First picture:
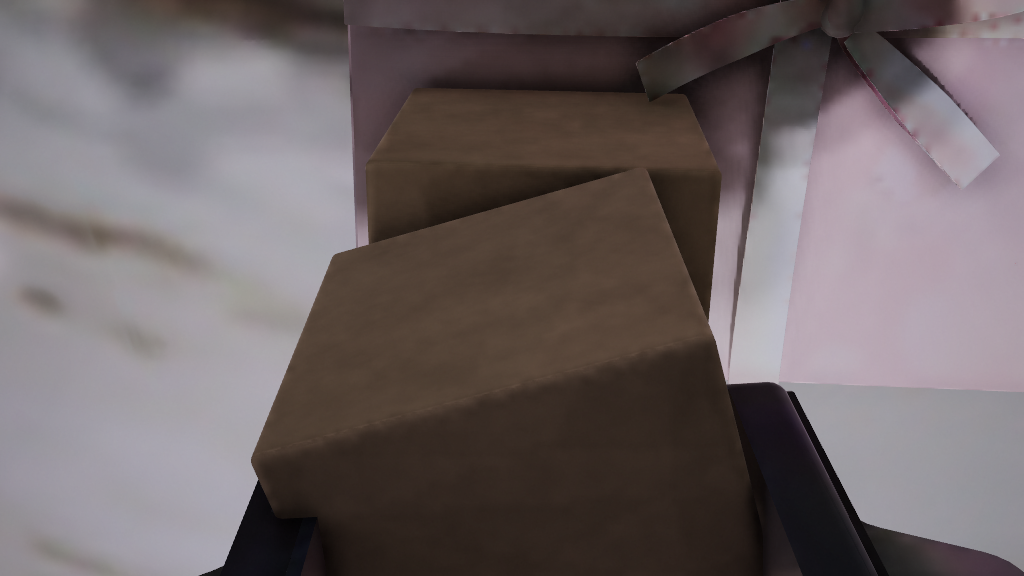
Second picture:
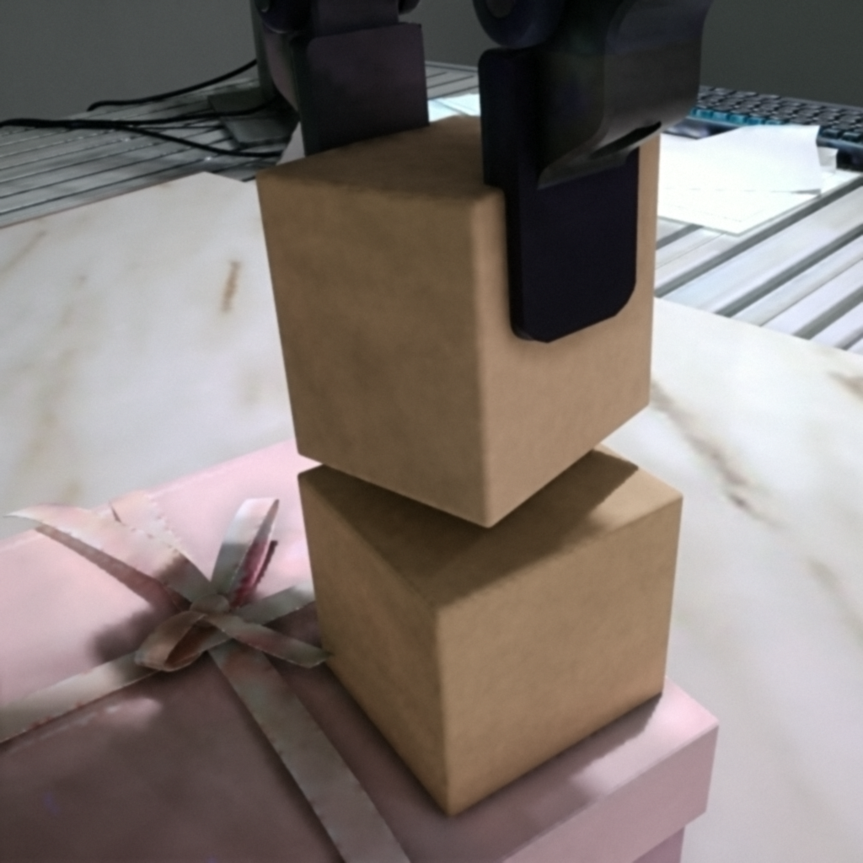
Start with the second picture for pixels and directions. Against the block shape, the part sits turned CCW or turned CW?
CCW

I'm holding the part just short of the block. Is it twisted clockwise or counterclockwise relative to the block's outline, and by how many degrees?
Counterclockwise, 17 degrees.

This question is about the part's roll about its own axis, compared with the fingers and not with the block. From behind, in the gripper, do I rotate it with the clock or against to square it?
with

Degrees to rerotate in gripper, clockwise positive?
+13°

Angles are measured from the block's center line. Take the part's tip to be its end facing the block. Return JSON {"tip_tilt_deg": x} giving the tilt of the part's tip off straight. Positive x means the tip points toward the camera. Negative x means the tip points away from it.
{"tip_tilt_deg": 3}

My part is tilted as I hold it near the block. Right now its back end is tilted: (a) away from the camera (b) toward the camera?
a

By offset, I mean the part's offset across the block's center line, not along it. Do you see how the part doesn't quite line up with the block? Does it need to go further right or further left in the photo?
It needs to go further right.

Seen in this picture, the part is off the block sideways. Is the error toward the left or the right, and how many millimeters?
Toward the left, 0.8 mm
